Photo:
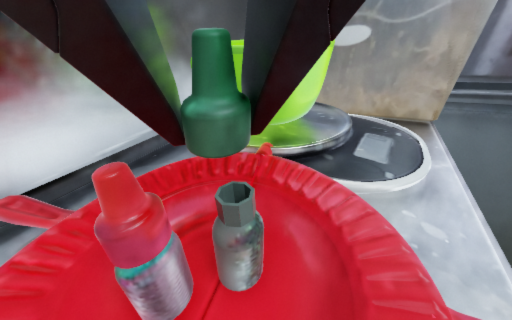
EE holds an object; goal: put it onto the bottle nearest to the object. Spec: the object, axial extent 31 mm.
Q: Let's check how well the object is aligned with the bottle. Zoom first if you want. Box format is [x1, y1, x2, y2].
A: [120, 0, 400, 280]
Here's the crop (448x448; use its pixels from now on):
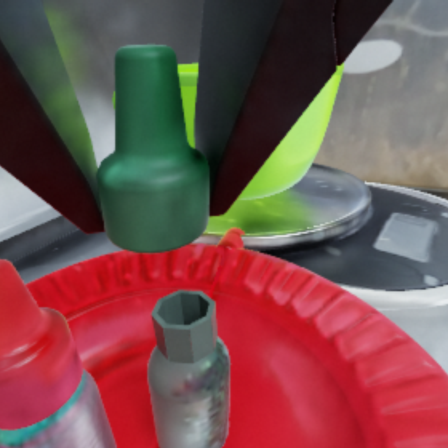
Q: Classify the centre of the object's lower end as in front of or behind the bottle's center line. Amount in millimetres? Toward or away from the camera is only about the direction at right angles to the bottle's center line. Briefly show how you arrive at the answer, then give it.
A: Leading end at (158, 227), bottle at (183, 308)
Gap along the axis ≈ 24.0 mm
Pushed straight on, it lands at (173, 319)
Its miss has a component of 9.8 px toward the viewer
Scale that way ≈ 2.61 px/mm
Offset = 9.8 / 2.61 = 3.8 mm
=> 3.8 mm in front
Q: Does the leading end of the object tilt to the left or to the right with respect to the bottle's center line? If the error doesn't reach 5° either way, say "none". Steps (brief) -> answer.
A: Leading end at (158, 227)
30 mm back along its center line: (135, 51)
If it were straight, that would be at (131, 51)
The difference has a component of 4.2 px to the right
At about 6.71 px/mm, that's 4.2 / 6.71 = 0.6 mm
Its rear end leans asin(0.6 / 30) = 1° that way, so its leading end points to the left
=> none
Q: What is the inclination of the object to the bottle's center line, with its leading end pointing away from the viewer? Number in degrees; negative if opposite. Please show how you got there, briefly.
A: If it were straight, the object would be seen about 66° from end-on
It's seen about 60° from end-on
Its rear end leans 66 - 60 = 6° toward the viewer, so its leading end points away from the viewer
=> 6
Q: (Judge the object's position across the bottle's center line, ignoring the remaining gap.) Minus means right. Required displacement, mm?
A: -2.8 mm
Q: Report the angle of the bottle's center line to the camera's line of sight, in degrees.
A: 52
